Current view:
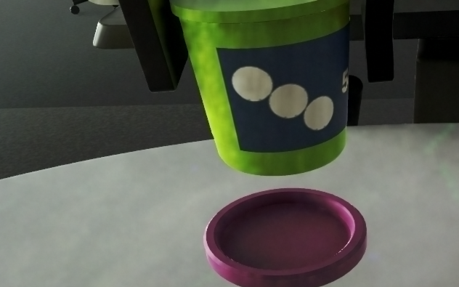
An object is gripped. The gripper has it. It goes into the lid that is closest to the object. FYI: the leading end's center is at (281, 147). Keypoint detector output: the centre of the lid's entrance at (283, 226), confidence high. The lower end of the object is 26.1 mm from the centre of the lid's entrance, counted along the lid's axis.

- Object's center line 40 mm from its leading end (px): (270, 11)
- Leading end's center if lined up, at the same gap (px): (277, 153)
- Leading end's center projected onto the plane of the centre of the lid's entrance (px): (288, 219)
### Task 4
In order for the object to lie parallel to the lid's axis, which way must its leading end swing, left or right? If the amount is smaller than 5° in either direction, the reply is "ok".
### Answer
ok
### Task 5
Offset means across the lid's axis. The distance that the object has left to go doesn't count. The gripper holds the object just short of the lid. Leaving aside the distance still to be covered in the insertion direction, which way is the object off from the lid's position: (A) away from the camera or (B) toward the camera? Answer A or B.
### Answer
A
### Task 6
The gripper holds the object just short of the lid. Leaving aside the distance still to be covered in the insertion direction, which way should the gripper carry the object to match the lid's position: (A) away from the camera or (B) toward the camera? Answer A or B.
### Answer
B
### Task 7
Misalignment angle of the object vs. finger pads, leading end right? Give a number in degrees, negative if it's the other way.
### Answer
0
